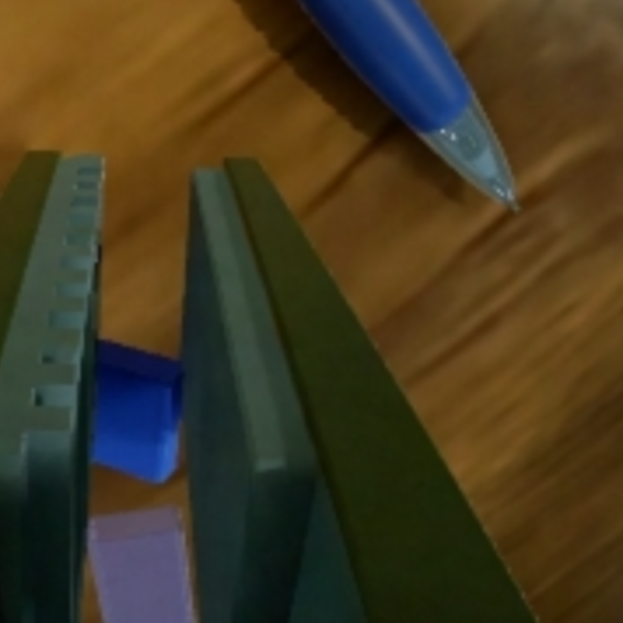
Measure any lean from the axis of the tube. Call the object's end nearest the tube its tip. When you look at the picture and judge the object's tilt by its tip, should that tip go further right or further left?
The tip should go further right.
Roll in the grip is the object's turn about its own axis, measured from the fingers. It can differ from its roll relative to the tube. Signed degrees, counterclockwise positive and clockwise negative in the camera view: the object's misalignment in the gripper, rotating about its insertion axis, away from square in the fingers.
-28°
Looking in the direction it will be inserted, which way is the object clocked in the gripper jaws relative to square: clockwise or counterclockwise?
Clockwise
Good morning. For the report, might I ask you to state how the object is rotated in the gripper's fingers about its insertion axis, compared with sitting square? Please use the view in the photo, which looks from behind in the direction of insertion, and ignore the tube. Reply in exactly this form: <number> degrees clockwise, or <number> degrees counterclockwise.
28 degrees clockwise
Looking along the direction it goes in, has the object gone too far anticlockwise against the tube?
No
